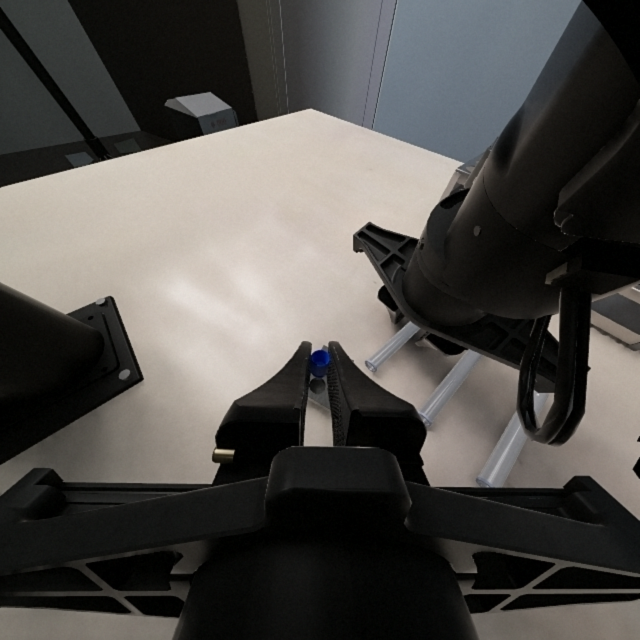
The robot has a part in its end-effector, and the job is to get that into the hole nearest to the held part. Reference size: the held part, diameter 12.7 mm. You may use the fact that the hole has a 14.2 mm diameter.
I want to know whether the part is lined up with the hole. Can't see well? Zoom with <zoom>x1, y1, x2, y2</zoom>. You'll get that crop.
<zoom>270, 340, 370, 440</zoom>
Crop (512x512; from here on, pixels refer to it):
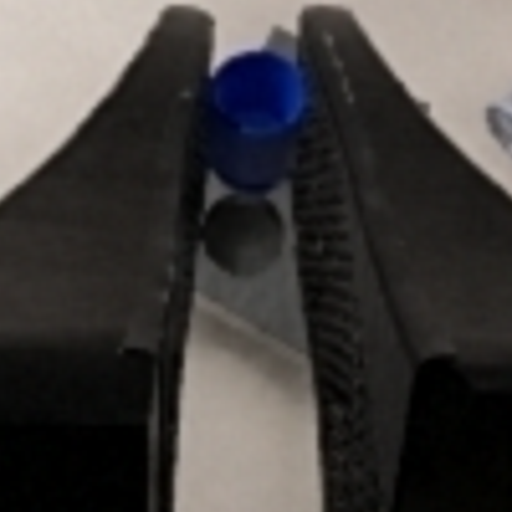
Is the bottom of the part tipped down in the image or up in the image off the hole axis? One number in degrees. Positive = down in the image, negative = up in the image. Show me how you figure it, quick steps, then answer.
Bottom at x=251, y=162
10 mm back along its center line: x=255, y=119
If it were straight, that would be at x=253, y=138
The difference has a component of 20.1 px up in the image
At about 8.15 px/mm, that's 20.1 / 8.15 = 2.5 mm
Its rear end leans asin(2.5 / 10) = 14° that way, so its bottom points down in the image
Answer: 14
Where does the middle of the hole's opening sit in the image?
x=243, y=232
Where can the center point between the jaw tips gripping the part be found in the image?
x=256, y=73
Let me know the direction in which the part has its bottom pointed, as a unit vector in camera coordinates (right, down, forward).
[-0.05, 0.71, 0.71]
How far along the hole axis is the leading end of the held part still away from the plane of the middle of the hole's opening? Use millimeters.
Hard to tell from nearly end-on: roughly 44 to 63 mm. A side view would settle it.
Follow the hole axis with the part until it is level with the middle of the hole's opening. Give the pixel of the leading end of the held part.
x=244, y=242
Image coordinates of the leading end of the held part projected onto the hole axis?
x=249, y=150
